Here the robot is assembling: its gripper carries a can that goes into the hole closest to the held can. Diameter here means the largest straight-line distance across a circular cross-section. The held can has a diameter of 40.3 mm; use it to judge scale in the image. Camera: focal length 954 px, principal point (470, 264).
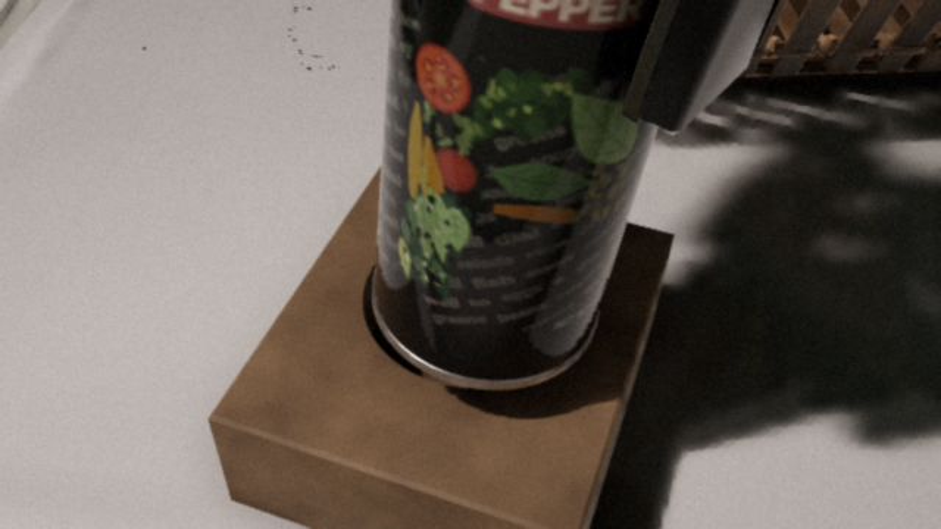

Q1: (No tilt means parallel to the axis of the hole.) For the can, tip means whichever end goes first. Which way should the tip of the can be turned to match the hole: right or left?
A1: Right

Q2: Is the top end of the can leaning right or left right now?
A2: Right

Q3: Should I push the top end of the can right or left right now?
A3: Left

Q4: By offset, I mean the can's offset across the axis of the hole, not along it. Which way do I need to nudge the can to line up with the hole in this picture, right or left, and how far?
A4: Left, 1.5 mm

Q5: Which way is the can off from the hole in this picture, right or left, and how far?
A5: Right, 1.5 mm

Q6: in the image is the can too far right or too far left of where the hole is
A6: too far right

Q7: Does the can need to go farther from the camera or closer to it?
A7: Farther from the camera, by 11.0 mm.

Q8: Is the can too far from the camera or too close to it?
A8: Too close to the camera, by 11.0 mm.
